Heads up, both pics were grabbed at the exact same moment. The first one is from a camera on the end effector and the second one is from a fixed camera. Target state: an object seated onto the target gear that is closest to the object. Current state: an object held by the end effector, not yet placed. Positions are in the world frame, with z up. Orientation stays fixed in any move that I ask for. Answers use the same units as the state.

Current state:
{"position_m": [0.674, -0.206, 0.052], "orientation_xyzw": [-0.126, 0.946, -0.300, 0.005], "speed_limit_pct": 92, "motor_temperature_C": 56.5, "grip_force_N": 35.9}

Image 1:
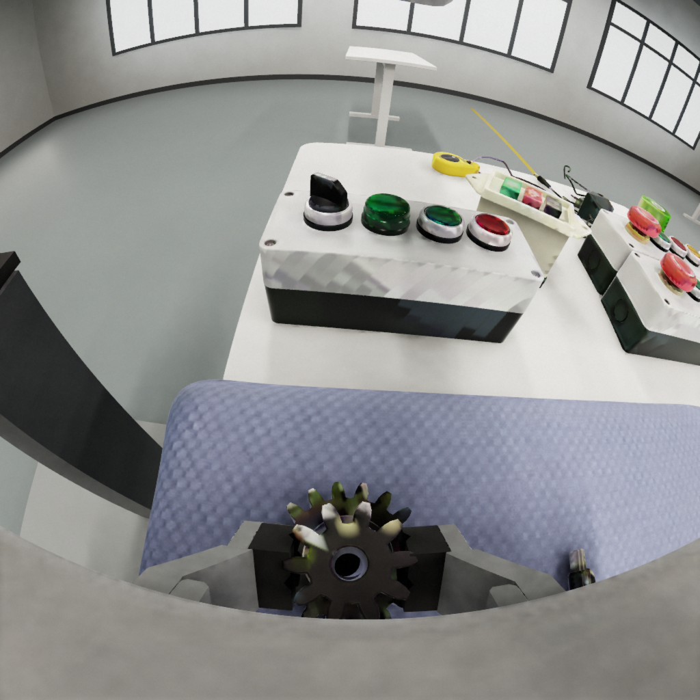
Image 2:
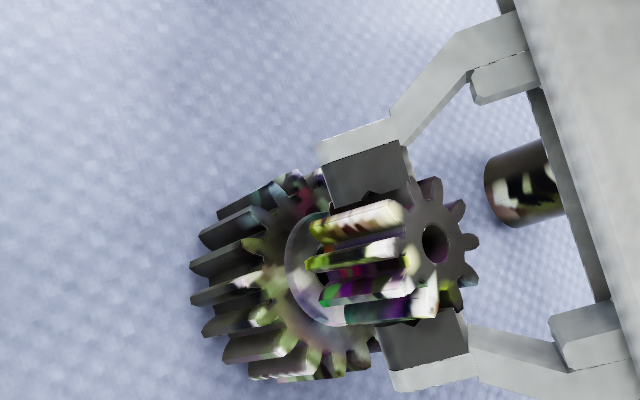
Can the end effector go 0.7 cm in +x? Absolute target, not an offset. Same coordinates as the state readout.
[0.681, -0.206, 0.052]

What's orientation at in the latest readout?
[-0.126, 0.946, -0.300, 0.005]
